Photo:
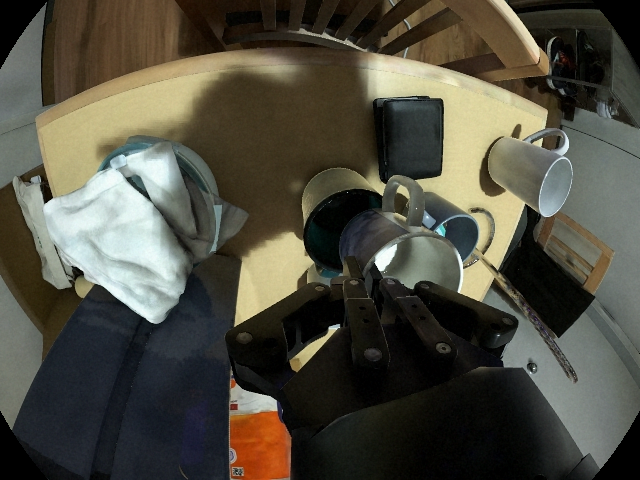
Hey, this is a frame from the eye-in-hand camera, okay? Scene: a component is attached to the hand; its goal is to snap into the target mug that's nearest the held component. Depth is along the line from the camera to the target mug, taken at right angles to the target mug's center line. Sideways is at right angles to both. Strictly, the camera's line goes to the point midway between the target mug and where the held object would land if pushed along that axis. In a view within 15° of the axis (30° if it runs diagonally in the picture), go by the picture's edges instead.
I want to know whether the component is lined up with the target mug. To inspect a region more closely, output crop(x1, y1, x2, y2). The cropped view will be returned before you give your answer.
crop(200, 100, 460, 360)
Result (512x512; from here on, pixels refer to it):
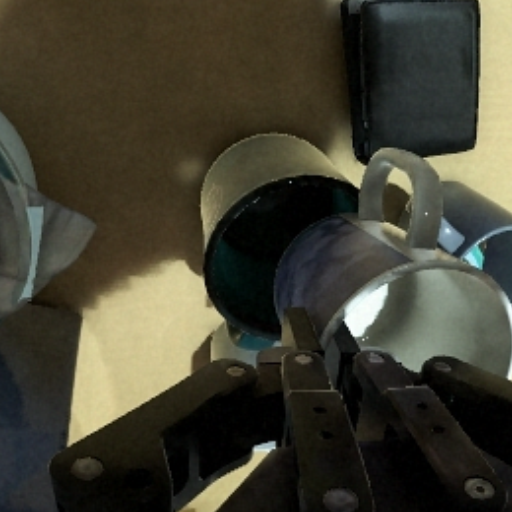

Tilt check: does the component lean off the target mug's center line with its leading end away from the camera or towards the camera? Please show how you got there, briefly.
Leading end at (347, 287)
50 mm back along its center line: (381, 325)
If it were straight, that would be at (382, 352)
The difference has a component of 21.9 px towards the camera
At about 1.66 px/mm, that's 21.9 / 1.66 = 13.2 mm
Its rear end leans asin(13.2 / 50) = 15° that way, so its leading end points away from the camera
Answer: away
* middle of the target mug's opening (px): (301, 268)
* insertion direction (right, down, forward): [-0.12, -0.53, 0.84]
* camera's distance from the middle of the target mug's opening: 26.1 cm
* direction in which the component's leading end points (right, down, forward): [-0.07, -0.29, 0.96]
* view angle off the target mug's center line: 35°
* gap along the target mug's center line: 22.4 mm
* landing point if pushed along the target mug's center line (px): (334, 264)
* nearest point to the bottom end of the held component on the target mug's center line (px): (312, 292)
